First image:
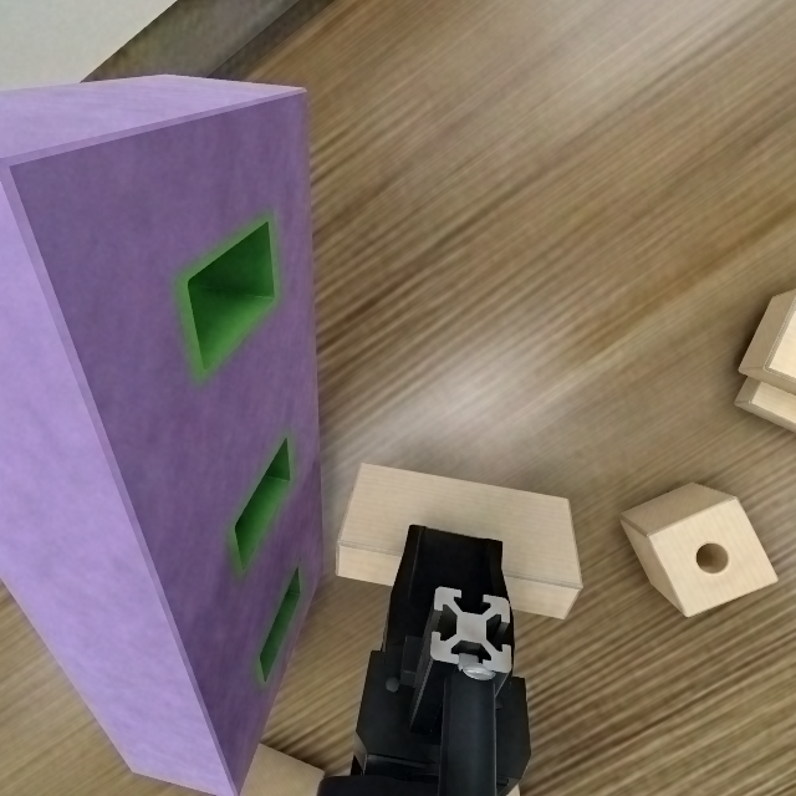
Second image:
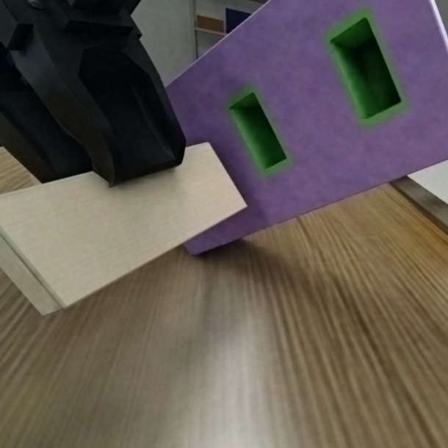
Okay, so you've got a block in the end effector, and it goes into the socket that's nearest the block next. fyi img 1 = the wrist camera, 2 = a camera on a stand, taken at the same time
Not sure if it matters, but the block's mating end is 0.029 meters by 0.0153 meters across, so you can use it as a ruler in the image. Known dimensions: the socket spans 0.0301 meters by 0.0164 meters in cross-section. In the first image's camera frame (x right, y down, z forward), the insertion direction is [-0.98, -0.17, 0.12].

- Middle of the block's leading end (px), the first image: (347, 516)
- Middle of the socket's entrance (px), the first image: (266, 500)
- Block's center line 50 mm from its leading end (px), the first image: (527, 549)
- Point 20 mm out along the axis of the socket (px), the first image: (345, 516)
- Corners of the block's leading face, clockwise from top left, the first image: (359, 461), (357, 495), (334, 577), (336, 542)
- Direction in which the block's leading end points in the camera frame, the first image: [-0.98, -0.17, 0.05]
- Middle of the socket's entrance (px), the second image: (257, 133)
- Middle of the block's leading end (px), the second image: (218, 180)
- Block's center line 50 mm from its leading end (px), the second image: (68, 241)
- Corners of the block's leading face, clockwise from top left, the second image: (187, 155), (209, 140), (248, 206), (226, 216)
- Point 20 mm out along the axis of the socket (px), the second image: (221, 139)
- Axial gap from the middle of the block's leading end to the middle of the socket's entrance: 17.4 mm
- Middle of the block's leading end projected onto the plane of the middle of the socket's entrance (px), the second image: (247, 170)
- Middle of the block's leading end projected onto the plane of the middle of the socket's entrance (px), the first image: (288, 504)
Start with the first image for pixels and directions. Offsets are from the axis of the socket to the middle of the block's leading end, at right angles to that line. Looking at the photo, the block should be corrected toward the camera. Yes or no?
Yes
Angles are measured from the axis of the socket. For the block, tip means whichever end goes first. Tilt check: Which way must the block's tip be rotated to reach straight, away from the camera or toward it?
The tip must be rotated 3.6° away from the camera.
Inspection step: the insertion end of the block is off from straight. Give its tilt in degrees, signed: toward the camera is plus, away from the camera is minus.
3.6°
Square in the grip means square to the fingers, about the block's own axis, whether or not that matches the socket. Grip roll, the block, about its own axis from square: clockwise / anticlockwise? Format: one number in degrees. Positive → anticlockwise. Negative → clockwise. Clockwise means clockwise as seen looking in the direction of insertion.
-2.3
